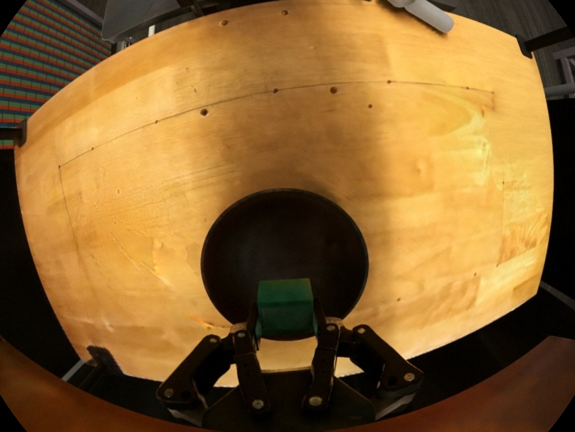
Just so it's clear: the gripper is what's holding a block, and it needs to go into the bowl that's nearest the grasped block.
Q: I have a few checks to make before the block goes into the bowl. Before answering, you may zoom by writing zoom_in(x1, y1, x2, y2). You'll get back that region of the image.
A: zoom_in(100, 130, 400, 430)
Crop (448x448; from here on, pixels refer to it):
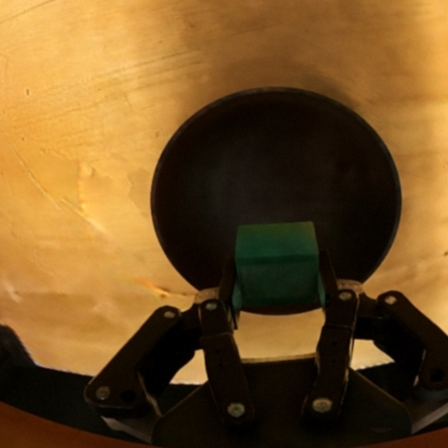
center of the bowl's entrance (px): (276, 219)
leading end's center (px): (277, 248)
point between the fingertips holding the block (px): (278, 264)
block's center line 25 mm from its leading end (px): (278, 280)
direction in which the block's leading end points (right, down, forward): [-0.04, -0.35, 0.94]
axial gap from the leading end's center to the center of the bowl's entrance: 35.5 mm
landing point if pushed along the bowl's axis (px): (277, 220)
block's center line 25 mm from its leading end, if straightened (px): (276, 275)

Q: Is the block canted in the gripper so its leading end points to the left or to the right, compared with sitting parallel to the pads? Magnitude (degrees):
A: 0°

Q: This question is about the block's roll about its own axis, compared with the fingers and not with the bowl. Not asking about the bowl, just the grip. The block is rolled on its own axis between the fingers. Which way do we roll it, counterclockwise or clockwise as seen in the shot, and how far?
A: Counterclockwise, 2°

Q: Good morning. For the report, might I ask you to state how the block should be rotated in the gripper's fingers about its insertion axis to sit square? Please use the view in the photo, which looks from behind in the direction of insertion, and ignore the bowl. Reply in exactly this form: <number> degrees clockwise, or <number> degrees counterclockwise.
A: 2 degrees counterclockwise

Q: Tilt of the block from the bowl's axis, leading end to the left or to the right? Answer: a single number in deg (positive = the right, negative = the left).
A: -2

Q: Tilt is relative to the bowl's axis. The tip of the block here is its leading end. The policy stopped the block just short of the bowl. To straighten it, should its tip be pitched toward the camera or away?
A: Its tip should be pitched away from the camera.

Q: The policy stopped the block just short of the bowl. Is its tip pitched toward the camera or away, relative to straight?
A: Its tip is pitched toward the camera.
